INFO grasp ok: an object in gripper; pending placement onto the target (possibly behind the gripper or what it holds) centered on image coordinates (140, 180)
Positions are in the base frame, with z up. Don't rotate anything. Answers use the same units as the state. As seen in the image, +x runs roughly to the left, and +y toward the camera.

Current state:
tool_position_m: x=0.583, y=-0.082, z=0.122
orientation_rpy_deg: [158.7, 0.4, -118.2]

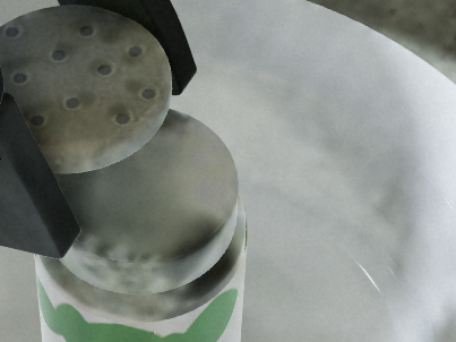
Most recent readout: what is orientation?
[158.7, 0.4, -118.2]
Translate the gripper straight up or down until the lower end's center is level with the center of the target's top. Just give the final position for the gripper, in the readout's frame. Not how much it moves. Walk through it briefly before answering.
Now at x=0.583, y=-0.082, z=0.122
Move by x=0.000, y=0.000, z=-0.036
x: 0.583 + 0.000 = 0.583
y: -0.082 + 0.000 = -0.082
z: 0.122 - 0.036 = 0.086
Answer: x=0.583, y=-0.082, z=0.086
